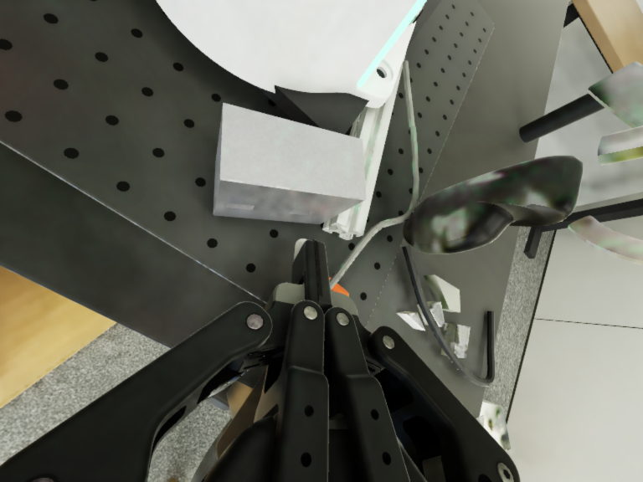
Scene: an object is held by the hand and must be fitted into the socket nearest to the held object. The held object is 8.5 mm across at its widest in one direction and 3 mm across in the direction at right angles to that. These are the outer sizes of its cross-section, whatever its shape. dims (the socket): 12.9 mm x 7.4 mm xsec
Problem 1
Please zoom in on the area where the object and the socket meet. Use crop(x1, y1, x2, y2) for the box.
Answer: crop(260, 170, 360, 270)
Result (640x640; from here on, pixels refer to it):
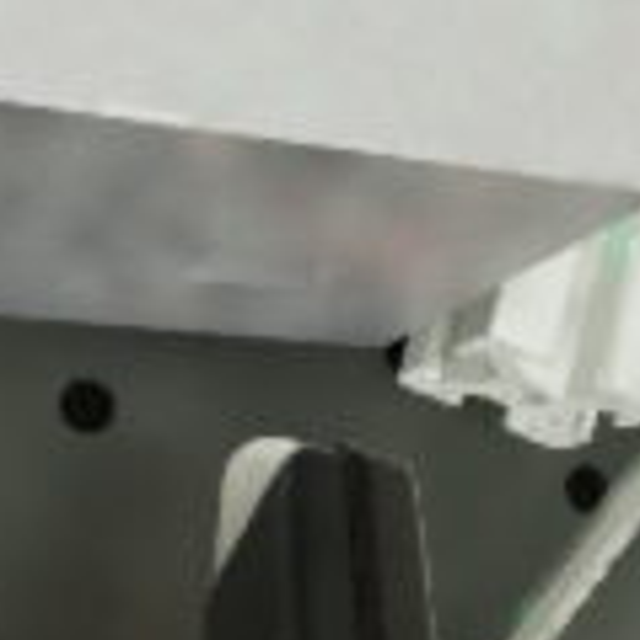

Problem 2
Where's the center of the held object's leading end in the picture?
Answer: (278,444)

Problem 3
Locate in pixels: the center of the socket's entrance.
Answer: (263,274)

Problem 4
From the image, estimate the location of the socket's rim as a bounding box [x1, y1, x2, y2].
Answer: [180, 255, 347, 291]

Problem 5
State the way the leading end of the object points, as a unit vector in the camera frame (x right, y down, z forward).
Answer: [0.07, -0.94, 0.33]

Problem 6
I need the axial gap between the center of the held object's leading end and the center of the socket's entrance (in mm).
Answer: 15.6

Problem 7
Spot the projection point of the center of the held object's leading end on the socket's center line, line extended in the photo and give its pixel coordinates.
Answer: (266,446)

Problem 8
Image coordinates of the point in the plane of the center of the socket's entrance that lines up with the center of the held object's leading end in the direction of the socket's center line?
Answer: (275,271)

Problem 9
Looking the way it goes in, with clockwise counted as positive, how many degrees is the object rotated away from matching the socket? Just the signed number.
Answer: -23

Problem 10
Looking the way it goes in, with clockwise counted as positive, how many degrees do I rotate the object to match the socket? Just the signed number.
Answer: +23

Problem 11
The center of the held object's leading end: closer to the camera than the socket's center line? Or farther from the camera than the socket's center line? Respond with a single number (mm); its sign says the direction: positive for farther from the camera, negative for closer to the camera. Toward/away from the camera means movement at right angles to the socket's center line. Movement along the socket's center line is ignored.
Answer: -0.7

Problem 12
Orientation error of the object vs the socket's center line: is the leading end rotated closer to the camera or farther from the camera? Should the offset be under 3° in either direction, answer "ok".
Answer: Farther
